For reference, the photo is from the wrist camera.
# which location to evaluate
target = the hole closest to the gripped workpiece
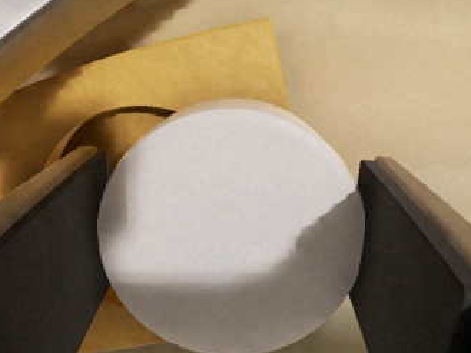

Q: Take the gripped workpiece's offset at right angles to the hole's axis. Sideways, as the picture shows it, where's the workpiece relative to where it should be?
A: Too far right

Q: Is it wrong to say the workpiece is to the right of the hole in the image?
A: No

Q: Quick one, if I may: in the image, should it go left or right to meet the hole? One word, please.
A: left

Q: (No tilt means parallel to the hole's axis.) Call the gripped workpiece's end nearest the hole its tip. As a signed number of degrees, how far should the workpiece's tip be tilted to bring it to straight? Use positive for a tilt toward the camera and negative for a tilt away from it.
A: +3.7°

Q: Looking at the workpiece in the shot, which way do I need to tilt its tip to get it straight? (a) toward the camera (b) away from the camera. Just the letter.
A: a

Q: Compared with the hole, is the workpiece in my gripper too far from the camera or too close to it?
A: It's too close to the camera.

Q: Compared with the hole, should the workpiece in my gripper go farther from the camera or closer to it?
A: It should go farther from the camera.
